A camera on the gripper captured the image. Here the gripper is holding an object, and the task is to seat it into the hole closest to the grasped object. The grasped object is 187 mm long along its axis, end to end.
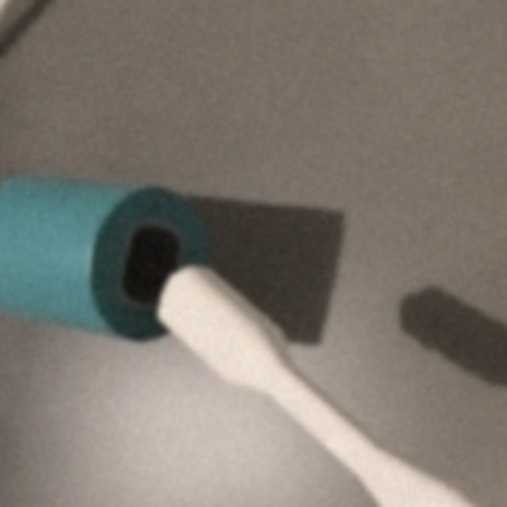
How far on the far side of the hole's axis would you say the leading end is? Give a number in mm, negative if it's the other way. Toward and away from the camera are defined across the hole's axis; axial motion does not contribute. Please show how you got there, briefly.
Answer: Leading end at (174, 284), hole at (152, 264)
Gap along the axis ≈ 15.4 mm
Pushed straight in, it lands at (119, 275)
Its miss has a component of 30.1 px nearer to the camera
Scale that way ≈ 3.96 px/mm
Offset = 30.1 / 3.96 = 7.6 mm
Answer: -7.6
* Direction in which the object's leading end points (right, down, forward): [-0.66, -0.46, 0.59]
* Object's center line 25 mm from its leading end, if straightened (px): (274, 301)
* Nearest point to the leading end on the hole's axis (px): (206, 273)
